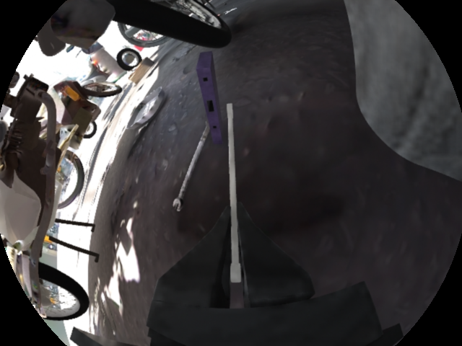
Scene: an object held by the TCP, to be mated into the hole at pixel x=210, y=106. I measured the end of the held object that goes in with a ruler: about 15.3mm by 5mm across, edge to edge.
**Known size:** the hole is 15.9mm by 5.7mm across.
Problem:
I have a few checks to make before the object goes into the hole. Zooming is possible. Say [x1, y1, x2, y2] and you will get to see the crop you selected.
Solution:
[150, 70, 250, 170]
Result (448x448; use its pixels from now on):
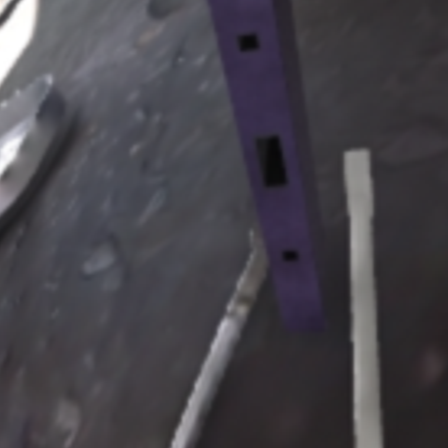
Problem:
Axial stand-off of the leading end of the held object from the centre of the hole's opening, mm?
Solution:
6 mm
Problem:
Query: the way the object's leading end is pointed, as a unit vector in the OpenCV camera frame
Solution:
[-0.03, -0.89, 0.46]
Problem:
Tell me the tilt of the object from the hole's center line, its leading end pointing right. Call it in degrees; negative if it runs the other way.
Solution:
1
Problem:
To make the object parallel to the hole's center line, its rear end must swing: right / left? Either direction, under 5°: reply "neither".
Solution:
neither
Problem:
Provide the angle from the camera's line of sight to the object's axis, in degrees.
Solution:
39
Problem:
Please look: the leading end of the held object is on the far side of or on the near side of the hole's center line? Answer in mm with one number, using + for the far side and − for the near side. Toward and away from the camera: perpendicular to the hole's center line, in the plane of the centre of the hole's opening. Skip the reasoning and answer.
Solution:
-5
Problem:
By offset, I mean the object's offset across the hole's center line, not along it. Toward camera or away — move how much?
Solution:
5 mm away from the camera.
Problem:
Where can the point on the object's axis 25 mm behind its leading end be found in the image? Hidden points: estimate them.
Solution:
[361, 238]
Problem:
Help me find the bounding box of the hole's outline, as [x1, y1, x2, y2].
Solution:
[254, 135, 288, 186]
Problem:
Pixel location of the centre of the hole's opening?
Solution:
[271, 162]
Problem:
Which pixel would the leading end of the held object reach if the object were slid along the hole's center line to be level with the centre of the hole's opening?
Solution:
[357, 146]
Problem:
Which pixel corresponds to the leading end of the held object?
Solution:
[358, 163]
